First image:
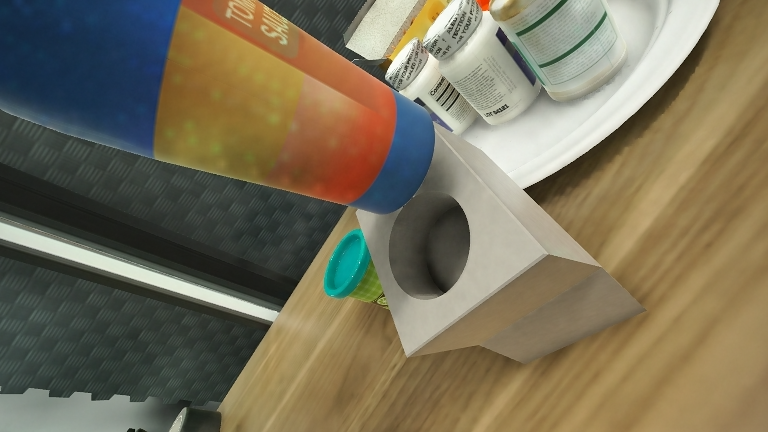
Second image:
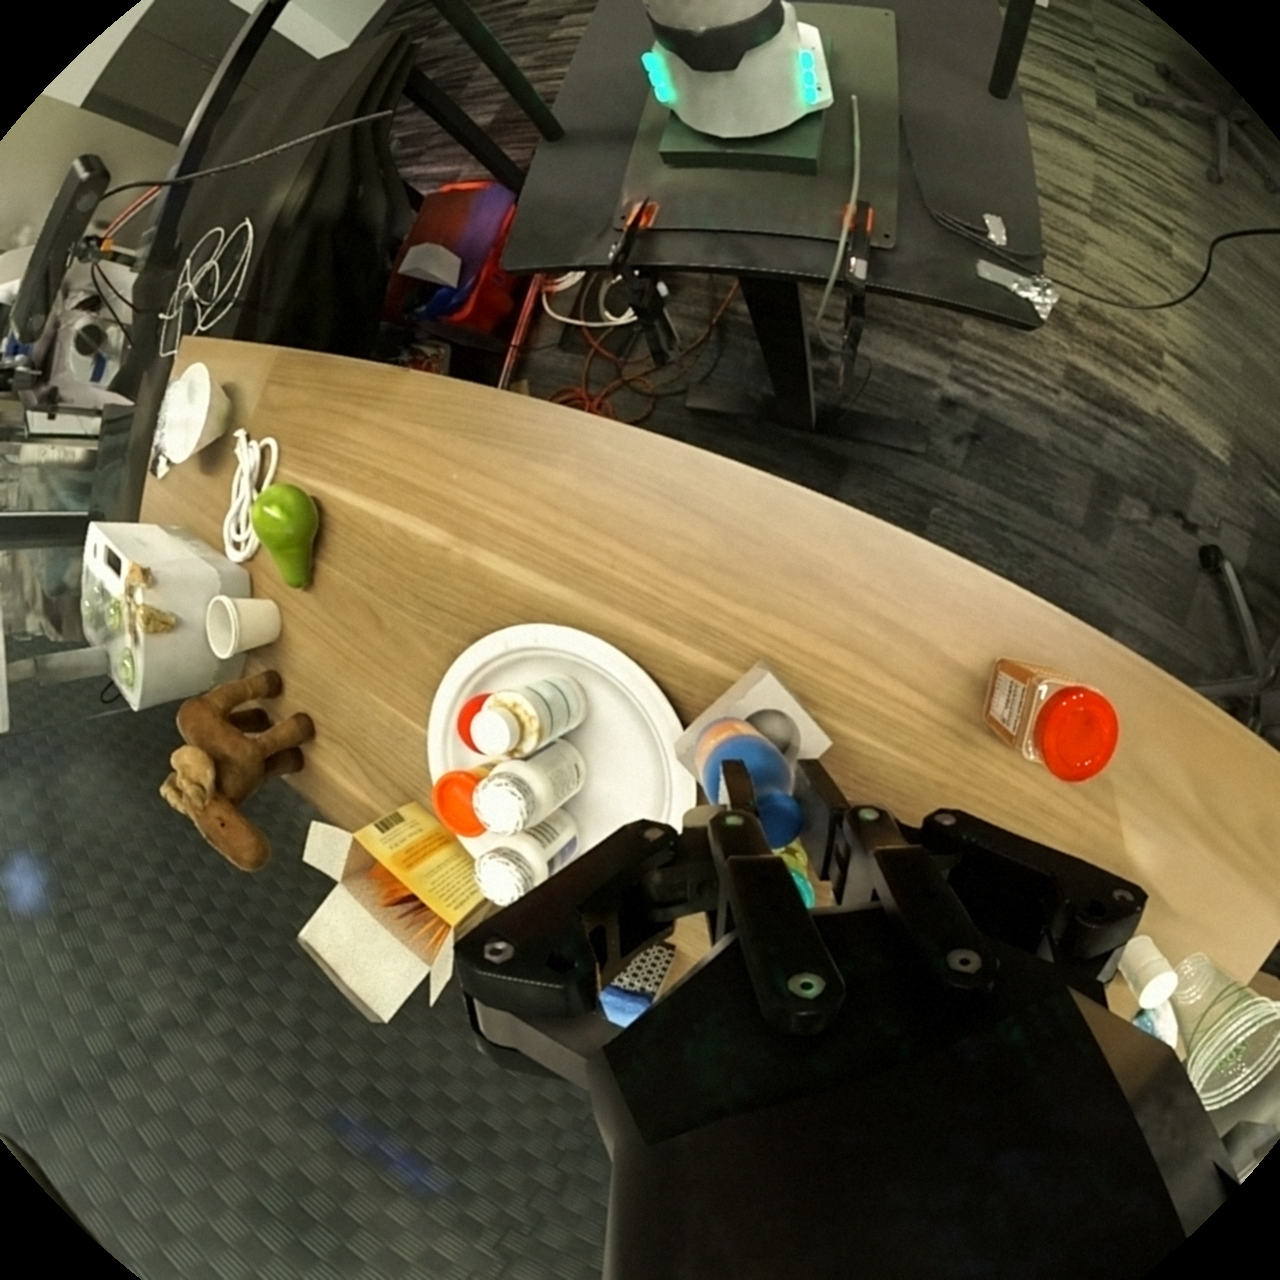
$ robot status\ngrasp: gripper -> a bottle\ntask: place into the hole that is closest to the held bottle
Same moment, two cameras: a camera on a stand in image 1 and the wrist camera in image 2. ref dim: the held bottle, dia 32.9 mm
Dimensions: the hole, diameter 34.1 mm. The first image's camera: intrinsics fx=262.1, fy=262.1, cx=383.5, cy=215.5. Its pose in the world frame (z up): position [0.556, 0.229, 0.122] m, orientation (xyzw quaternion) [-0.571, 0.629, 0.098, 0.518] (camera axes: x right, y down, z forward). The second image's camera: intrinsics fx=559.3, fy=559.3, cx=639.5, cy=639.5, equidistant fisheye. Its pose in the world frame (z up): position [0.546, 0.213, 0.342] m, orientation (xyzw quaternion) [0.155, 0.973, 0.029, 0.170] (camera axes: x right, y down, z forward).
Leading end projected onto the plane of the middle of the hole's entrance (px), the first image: (428, 175)
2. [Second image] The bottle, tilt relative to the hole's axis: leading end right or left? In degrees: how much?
Right, 0.1°
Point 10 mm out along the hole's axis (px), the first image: (399, 238)
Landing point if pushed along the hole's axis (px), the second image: (724, 744)
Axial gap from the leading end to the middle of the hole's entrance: 15 mm
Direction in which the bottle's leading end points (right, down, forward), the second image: [0.03, 0.00, 1.00]
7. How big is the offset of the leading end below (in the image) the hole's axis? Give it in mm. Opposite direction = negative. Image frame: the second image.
1
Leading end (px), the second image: (728, 750)
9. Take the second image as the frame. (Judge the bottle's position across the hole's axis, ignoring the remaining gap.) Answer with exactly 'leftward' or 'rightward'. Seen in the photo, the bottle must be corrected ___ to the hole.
rightward
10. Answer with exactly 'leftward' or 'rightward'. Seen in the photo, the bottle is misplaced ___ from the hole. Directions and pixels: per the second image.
leftward
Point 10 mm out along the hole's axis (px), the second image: (772, 746)
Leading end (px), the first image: (394, 161)
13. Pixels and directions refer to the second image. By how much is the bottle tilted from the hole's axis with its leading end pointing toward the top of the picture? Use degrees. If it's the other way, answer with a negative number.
-0.9
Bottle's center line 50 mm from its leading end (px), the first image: (185, 72)
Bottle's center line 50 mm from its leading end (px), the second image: (744, 775)
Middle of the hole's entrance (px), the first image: (423, 243)
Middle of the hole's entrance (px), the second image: (768, 742)
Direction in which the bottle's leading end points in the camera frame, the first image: [0.77, 0.19, 0.60]
